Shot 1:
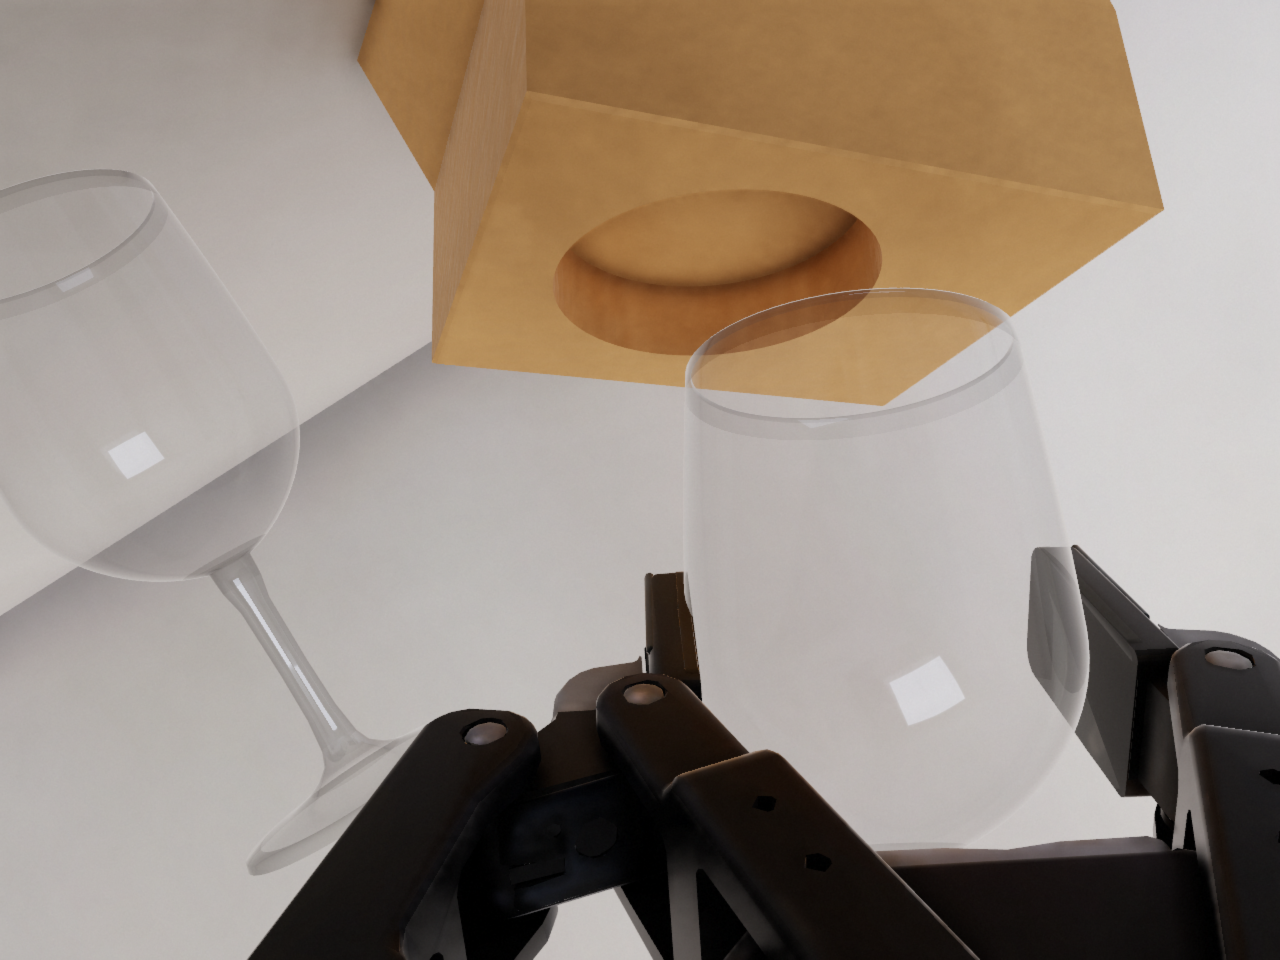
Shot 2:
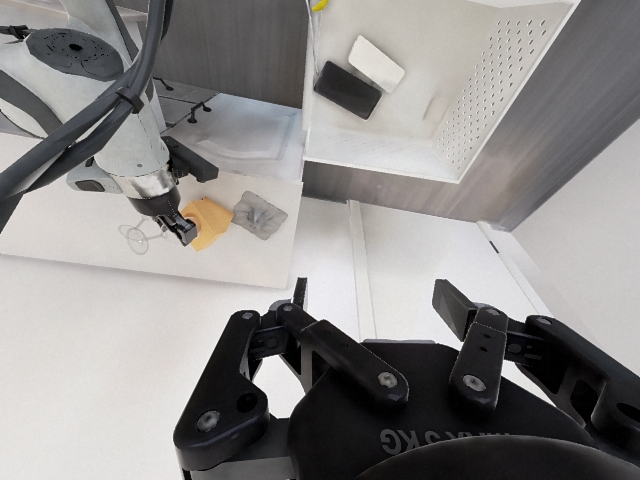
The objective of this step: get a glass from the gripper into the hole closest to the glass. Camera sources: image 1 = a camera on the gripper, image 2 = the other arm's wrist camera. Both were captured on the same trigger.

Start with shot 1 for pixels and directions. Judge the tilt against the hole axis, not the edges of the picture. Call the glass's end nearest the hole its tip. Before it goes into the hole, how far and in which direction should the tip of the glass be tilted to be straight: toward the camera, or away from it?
1.6° away from the camera
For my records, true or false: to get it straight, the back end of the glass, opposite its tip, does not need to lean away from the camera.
True
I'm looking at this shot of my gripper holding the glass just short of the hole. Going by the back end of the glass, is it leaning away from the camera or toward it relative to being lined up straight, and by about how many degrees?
Away from the camera, 1.6°
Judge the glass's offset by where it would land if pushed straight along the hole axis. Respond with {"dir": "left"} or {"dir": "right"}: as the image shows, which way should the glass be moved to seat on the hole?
{"dir": "left"}
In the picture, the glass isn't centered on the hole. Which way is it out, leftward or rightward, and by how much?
Rightward, 20 mm
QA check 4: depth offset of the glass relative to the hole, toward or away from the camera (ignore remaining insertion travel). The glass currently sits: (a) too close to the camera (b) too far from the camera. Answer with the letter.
a
